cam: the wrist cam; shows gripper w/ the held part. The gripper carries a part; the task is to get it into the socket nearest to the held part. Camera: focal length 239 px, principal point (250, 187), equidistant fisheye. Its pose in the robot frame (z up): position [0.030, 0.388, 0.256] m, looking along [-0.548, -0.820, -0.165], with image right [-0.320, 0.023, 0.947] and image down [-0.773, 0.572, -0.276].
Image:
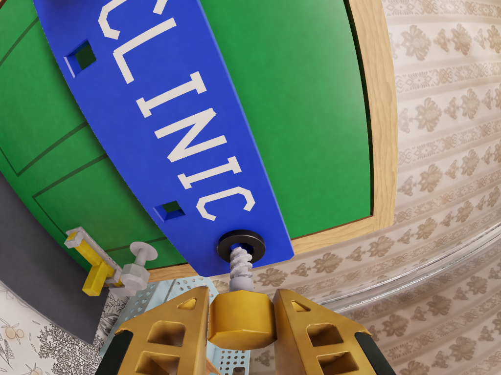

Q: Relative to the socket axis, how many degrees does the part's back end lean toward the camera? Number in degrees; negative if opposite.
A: 0
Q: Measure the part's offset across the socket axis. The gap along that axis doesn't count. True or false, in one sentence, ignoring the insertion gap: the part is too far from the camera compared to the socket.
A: False, it is not too far from the camera.
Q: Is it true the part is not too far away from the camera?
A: Yes
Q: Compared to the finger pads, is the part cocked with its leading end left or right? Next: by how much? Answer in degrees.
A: 0°
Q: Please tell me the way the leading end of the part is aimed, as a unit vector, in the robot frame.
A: [0.01, -1.00, -0.01]
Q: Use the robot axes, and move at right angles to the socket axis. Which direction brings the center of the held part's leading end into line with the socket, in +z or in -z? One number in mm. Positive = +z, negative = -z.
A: -1
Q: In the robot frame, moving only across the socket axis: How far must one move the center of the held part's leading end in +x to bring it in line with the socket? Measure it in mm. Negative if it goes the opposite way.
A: -3
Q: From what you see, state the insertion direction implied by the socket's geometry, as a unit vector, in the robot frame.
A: [0.01, -1.00, 0.00]
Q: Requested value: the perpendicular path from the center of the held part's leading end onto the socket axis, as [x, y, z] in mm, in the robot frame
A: [-2.6, 0.0, -0.7]
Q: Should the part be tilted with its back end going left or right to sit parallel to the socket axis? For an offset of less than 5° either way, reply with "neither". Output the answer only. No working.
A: neither
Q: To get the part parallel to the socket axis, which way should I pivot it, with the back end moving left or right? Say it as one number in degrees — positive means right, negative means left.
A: -1
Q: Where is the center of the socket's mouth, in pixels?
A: (241, 251)
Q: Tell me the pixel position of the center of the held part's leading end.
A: (240, 252)
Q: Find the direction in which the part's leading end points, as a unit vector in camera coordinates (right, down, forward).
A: [-0.04, -0.58, 0.82]
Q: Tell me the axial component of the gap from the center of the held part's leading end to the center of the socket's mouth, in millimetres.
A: 3 mm
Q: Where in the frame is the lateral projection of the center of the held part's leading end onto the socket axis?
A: (241, 255)
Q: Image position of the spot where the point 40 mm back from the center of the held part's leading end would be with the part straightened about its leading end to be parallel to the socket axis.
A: (241, 330)
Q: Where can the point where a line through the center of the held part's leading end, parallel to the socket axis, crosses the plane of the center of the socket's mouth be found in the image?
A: (240, 248)
